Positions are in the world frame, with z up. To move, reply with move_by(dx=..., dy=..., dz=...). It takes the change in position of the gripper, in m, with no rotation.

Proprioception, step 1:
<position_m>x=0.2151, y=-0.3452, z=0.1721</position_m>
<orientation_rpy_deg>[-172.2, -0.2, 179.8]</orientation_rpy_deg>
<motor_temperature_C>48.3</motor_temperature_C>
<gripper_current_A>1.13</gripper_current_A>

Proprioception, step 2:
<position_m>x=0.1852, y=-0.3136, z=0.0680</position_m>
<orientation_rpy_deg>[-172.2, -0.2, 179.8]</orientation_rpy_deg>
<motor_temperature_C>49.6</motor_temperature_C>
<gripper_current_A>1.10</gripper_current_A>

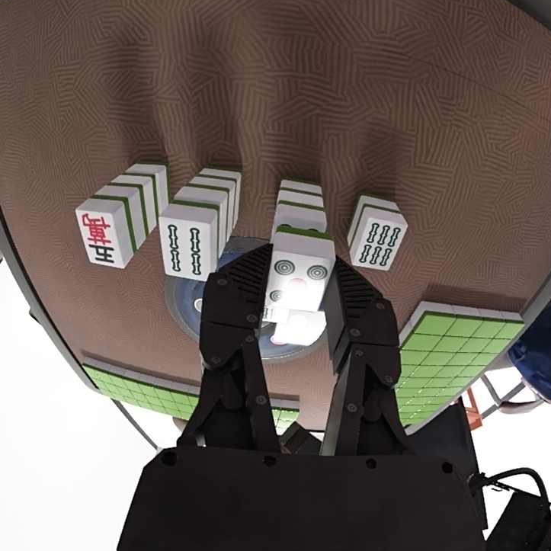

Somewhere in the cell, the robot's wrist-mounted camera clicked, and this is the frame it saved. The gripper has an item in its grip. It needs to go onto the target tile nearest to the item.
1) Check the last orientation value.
[-172.2, -0.2, 179.8]
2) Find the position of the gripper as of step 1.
x=0.2151, y=-0.3452, z=0.1721
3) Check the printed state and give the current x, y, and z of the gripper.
x=0.1852, y=-0.3136, z=0.0680
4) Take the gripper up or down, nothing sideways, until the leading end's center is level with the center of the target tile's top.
move_by(dx=0.0000, dy=0.0000, dz=-0.0160)
